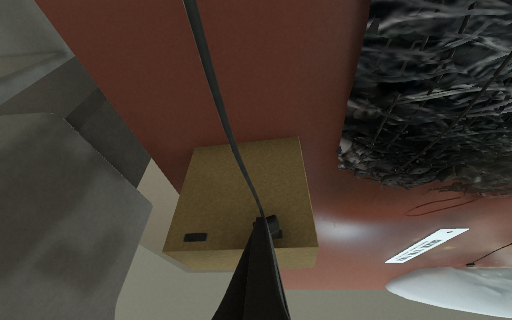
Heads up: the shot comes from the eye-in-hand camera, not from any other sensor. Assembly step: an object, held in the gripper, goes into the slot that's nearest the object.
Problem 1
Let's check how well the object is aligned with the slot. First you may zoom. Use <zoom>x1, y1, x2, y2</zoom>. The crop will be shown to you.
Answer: <zoom>220, 160, 320, 260</zoom>
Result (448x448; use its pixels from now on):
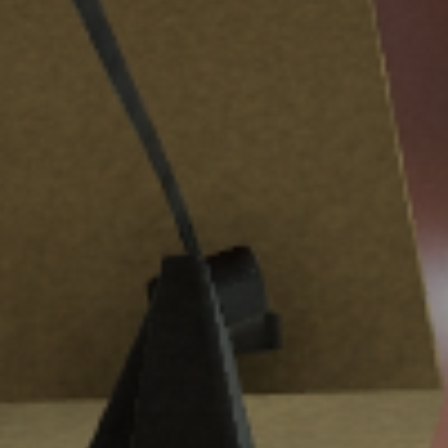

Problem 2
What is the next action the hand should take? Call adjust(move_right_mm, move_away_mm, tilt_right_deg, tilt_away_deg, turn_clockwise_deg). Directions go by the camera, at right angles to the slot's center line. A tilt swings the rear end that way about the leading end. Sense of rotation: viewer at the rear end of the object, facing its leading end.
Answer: adjust(0.1, -0.1, 1, 0, 18)

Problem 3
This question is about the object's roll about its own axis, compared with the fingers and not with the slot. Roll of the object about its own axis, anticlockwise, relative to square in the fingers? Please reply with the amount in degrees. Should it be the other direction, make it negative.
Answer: +16.0
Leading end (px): (215,317)
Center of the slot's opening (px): (221,332)
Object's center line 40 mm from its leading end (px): (140,99)
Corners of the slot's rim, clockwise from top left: (167,315), (275,310), (278,350), (166,354)
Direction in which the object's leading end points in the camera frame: [0.17, 0.64, 0.75]
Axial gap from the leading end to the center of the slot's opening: 4.0 mm
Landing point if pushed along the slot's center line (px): (220,331)
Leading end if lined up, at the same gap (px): (217,318)
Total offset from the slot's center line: 0.2 mm
